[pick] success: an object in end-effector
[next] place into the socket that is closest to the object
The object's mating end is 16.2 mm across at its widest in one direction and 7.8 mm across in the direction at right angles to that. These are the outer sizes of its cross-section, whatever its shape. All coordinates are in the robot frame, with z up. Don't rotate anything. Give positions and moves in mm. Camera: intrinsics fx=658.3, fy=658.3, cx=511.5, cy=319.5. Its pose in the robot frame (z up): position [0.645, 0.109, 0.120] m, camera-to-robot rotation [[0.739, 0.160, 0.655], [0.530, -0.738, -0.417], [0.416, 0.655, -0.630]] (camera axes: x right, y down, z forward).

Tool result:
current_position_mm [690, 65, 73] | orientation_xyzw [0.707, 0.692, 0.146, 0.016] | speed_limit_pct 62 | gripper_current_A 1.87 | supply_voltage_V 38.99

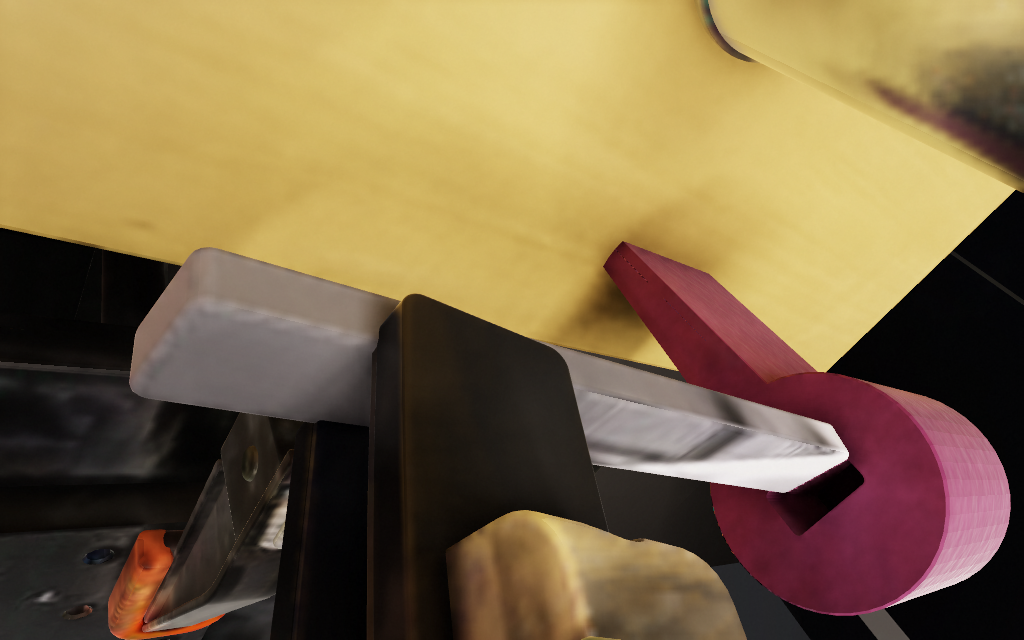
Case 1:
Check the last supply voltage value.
38.99 V
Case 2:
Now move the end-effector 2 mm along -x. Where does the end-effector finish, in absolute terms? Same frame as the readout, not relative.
[688, 65, 73]
